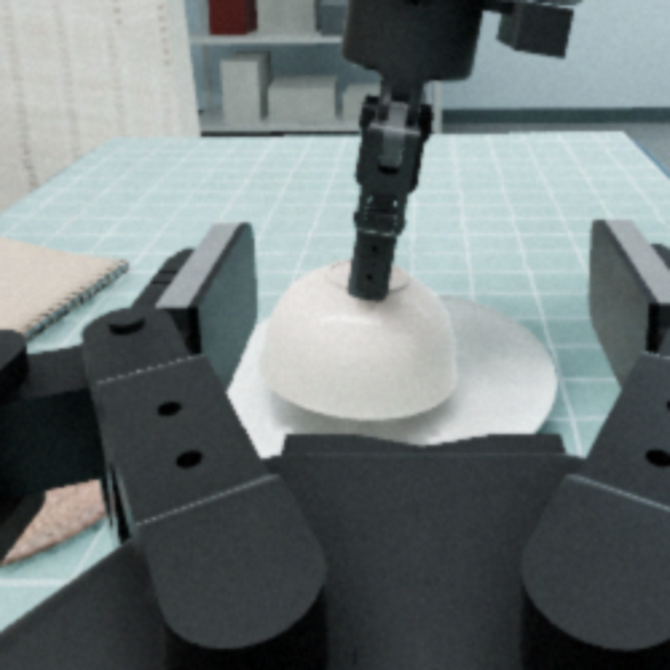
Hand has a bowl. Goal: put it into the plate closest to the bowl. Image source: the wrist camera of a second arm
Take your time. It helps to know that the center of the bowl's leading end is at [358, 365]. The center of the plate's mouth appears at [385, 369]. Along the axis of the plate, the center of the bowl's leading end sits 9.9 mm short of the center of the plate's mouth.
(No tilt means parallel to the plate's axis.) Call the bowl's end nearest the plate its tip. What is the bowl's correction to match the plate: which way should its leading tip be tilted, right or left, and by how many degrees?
Right, 7 degrees

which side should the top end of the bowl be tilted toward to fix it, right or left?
left

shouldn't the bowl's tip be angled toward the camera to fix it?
no

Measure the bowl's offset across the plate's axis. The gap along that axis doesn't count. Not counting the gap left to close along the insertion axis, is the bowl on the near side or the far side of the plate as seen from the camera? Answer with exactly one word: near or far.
near

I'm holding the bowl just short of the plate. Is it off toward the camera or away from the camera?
It's off toward the camera.
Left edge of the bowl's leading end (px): [259, 358]
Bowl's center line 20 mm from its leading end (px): [361, 333]
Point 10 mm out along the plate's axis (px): [385, 354]
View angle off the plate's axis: 58°
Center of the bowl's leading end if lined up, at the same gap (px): [385, 354]
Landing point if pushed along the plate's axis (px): [358, 380]
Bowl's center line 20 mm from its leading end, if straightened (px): [357, 334]
